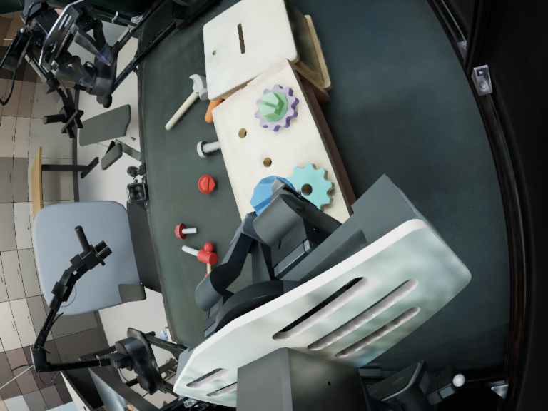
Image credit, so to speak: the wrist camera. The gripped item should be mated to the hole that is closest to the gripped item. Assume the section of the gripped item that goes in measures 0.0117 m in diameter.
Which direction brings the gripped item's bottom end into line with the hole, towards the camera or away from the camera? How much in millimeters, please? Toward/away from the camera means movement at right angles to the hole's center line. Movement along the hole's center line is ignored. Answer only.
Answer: 4.5 mm away
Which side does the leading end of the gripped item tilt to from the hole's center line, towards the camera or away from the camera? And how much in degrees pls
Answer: 8.0° away
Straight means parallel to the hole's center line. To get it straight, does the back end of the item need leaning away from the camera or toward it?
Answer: Away from the camera
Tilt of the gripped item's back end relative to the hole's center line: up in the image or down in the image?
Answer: Down
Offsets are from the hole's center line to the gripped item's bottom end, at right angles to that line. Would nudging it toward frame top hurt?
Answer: No
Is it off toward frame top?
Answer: No
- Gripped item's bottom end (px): (295, 193)
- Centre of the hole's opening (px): (306, 189)
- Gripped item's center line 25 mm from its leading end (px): (284, 196)
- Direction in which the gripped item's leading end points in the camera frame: [0.41, -0.14, 0.90]
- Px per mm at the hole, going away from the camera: 0.9
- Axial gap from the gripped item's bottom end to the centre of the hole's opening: 31.6 mm
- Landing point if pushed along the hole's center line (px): (310, 193)
